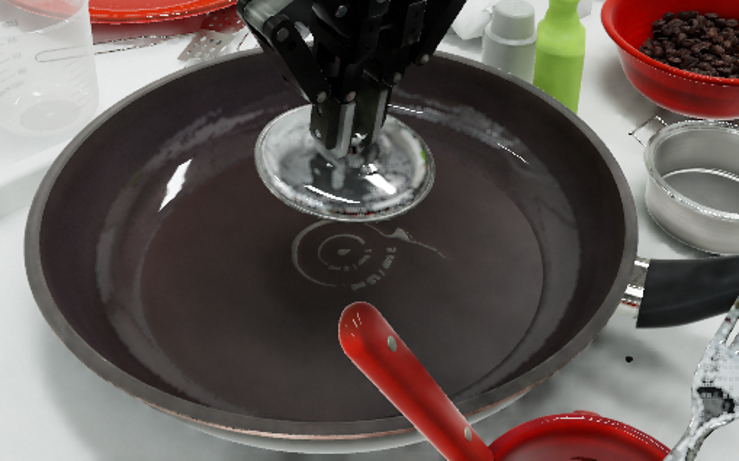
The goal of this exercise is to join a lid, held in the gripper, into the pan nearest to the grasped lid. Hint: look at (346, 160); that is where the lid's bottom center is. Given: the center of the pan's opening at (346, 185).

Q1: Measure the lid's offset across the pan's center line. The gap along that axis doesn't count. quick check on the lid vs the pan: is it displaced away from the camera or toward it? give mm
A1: away from the camera, 4.6 mm

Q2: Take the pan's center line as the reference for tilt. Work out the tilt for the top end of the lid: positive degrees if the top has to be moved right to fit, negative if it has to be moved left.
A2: -8°

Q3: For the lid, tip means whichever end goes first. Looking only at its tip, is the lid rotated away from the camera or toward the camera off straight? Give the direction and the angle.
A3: Away from the camera, 4°

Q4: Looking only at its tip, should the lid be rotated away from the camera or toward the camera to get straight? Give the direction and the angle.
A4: Toward the camera, 4°
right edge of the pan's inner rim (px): (617, 177)
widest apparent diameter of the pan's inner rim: 584 px
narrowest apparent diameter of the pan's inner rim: 375 px
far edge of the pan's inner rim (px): (342, 44)
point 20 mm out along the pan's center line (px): (345, 155)
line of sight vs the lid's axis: 49°
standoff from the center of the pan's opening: 12.9 mm
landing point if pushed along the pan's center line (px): (346, 179)
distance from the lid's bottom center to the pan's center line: 4.6 mm
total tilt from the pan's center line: 9°
